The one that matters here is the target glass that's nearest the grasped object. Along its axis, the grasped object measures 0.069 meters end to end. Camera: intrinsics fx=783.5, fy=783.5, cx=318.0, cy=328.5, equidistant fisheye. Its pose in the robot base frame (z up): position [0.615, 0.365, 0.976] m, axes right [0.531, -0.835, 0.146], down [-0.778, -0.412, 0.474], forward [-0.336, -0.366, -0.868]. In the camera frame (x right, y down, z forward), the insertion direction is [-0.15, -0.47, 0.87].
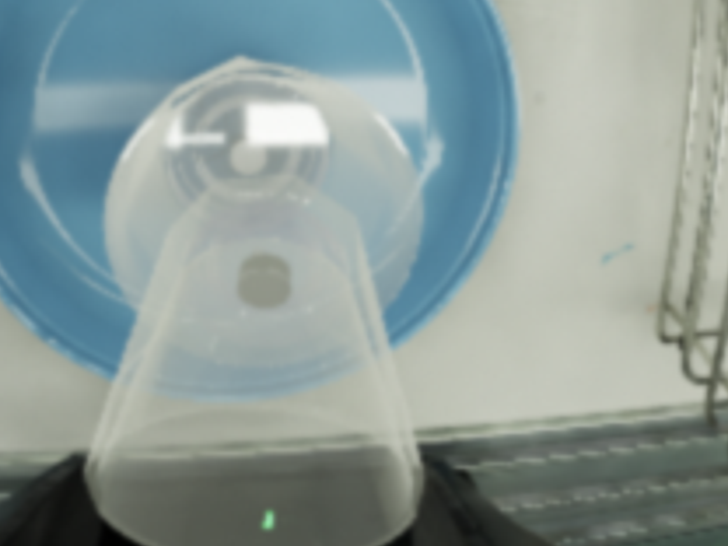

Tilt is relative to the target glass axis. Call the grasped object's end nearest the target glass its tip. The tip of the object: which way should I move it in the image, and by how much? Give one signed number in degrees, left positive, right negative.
10.8°

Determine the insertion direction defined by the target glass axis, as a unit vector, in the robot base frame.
[0.00, 0.00, -1.00]

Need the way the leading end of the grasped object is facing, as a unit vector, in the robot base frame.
[0.35, 0.07, -0.93]

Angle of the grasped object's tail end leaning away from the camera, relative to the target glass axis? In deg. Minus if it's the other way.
18.2

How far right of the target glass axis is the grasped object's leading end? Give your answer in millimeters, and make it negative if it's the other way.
-1.0

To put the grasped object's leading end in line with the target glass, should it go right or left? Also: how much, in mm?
1.0 mm right

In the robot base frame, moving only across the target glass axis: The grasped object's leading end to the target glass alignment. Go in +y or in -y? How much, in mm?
0.5 mm -y
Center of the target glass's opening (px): (266, 228)
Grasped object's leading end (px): (266, 247)
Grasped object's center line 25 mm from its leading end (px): (262, 325)
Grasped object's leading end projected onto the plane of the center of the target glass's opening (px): (262, 230)
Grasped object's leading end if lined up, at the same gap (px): (270, 245)
